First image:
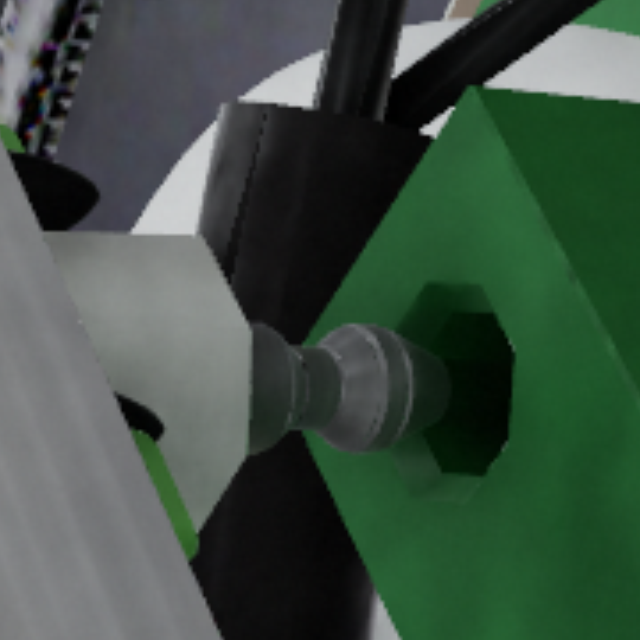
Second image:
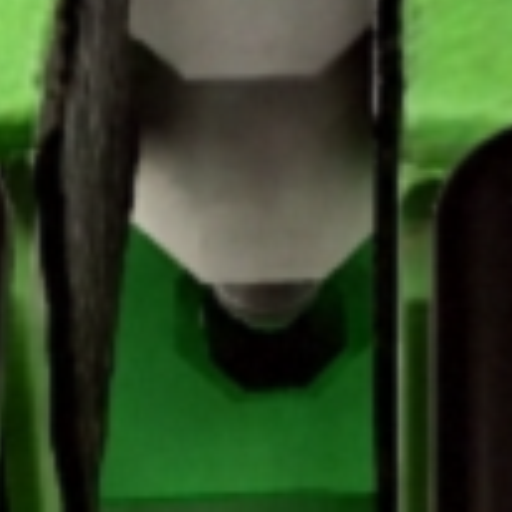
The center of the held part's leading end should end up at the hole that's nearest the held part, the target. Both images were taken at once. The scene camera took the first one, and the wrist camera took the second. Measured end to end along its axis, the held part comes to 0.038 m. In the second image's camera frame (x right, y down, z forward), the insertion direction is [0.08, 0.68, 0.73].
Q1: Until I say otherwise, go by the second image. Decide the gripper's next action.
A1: It's lined up and straight, so slide it straight in.

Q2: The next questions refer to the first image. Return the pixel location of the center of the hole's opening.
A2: [445, 392]

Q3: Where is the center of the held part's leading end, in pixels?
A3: [433, 389]

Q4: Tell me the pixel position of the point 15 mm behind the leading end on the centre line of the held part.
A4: [203, 387]

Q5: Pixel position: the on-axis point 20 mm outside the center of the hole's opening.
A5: [135, 374]

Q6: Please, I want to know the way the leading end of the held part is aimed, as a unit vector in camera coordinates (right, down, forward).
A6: [0.88, -0.03, 0.48]

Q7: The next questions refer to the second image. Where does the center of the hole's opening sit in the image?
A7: [272, 311]

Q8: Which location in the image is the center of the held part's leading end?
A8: [268, 304]

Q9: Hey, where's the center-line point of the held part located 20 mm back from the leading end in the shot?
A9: [259, 132]

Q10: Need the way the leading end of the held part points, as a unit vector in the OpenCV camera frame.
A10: [0.04, 0.67, 0.74]

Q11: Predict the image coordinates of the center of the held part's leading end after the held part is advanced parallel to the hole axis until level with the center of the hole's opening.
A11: [269, 311]

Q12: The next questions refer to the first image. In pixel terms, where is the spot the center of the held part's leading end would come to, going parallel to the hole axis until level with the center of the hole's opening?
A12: [445, 390]
